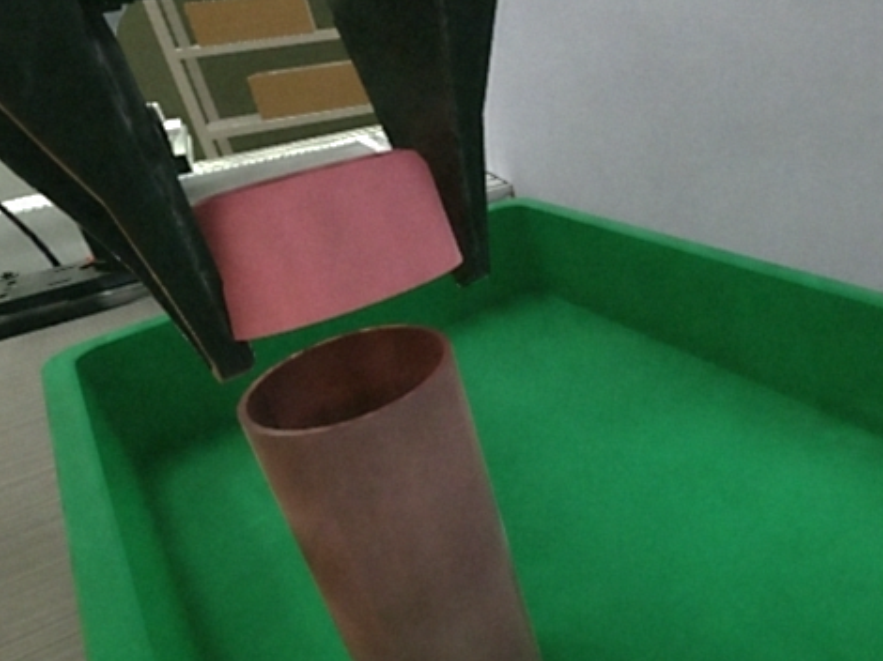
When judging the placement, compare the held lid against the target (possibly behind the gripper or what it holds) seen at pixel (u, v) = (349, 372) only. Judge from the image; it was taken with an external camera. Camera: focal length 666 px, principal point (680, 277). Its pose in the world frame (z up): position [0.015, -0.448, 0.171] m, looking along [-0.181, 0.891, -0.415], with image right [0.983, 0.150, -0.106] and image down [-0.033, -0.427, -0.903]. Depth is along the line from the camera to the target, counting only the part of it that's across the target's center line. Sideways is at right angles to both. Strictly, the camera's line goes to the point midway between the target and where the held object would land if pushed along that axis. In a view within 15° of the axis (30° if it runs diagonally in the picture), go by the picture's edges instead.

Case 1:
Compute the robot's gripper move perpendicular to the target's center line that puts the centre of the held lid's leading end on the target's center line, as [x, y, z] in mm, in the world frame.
[-3.8, -4.0, 0.0]

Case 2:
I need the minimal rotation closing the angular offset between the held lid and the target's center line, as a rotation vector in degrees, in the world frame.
[9, 11, 0]

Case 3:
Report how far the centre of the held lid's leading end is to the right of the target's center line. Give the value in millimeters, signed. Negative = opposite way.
+5.5

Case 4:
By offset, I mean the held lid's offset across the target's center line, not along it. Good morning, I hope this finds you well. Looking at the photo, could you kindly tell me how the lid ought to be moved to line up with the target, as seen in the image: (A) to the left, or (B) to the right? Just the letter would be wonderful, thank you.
A

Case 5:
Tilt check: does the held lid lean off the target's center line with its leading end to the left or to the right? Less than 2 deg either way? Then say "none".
Right

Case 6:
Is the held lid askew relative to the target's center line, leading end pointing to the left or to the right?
Right

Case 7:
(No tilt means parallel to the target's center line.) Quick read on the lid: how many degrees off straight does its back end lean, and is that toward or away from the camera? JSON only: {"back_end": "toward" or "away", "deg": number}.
{"back_end": "away", "deg": 14}

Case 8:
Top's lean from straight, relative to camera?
14° away from the camera.

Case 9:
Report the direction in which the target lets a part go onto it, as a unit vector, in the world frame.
[0.00, 0.00, -1.00]

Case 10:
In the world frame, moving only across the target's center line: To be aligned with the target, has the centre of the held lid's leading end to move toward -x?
Yes

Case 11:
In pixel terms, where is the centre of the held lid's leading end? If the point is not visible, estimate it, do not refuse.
(353, 294)

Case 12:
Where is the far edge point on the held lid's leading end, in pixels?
(349, 284)

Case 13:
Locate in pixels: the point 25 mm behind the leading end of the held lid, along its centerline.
(304, 175)

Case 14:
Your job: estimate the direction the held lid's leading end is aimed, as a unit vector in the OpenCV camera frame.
[0.27, 0.94, 0.23]

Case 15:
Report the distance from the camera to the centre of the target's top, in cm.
15.6 cm

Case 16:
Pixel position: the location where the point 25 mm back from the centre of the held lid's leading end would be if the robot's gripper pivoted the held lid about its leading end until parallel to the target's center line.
(311, 175)

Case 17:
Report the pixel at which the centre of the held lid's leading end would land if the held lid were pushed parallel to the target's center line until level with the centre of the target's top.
(376, 362)
